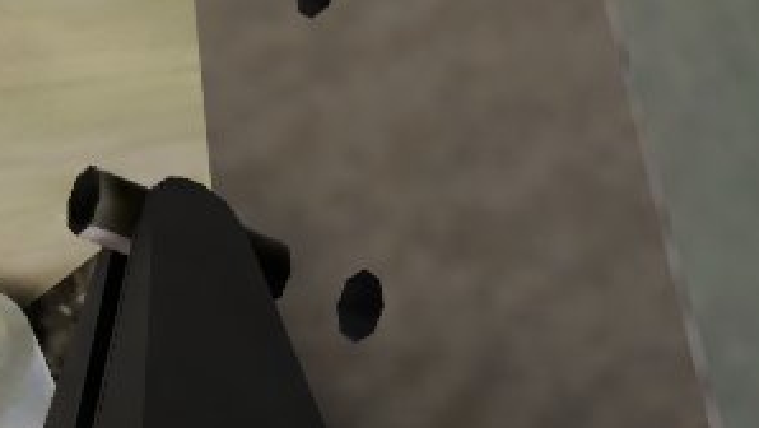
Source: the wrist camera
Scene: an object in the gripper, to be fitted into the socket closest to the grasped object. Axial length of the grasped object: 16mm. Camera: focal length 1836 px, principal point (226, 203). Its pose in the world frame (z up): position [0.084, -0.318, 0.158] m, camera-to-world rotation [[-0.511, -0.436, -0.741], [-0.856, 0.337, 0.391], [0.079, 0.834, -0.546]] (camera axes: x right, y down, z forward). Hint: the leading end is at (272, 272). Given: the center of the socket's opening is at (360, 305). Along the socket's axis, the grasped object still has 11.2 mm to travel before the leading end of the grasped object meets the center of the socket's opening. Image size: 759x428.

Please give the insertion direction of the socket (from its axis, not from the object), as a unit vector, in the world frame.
[-0.95, -0.31, 0.00]
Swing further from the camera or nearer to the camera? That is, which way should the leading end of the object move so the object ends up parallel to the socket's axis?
further
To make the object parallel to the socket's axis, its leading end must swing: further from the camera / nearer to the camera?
further
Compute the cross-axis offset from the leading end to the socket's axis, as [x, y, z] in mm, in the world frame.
[-0.6, 1.9, -1.7]
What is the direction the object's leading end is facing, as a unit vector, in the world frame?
[-0.92, -0.38, 0.05]
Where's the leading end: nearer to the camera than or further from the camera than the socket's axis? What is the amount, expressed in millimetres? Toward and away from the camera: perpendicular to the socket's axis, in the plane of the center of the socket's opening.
2.6 mm nearer
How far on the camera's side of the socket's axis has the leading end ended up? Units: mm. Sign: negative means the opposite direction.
2.6
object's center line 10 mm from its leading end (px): (160, 229)
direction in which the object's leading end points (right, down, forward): [0.80, 0.32, 0.51]
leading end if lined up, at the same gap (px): (253, 263)
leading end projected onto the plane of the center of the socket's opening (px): (380, 314)
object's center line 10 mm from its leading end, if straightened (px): (167, 230)
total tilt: 5.1°
